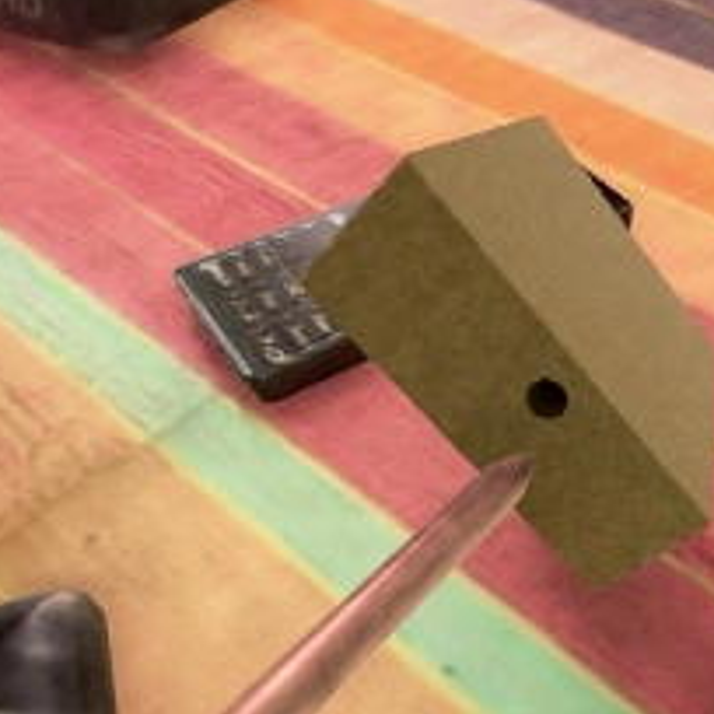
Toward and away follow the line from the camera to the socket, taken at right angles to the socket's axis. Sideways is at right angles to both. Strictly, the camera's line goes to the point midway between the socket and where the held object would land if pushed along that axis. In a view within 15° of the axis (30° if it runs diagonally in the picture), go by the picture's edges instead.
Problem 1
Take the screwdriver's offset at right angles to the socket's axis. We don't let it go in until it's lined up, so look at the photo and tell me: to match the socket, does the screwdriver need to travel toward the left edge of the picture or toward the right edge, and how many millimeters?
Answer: Toward the left edge, 1.0 mm

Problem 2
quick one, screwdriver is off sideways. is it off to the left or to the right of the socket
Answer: to the right

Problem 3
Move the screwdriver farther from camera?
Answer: Yes

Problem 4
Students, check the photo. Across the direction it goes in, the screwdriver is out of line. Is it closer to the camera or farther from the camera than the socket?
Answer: Closer

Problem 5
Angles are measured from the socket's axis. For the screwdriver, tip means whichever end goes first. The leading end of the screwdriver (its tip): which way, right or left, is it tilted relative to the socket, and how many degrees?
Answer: Right, 12°

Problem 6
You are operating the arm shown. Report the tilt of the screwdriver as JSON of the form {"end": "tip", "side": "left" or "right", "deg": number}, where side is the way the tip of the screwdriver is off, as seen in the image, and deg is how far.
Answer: {"end": "tip", "side": "right", "deg": 12}

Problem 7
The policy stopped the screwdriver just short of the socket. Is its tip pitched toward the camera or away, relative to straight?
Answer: Its tip is pitched toward the camera.

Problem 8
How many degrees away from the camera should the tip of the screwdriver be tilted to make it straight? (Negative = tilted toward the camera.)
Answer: 11°

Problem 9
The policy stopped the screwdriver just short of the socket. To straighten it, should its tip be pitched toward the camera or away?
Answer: Its tip should be pitched away from the camera.
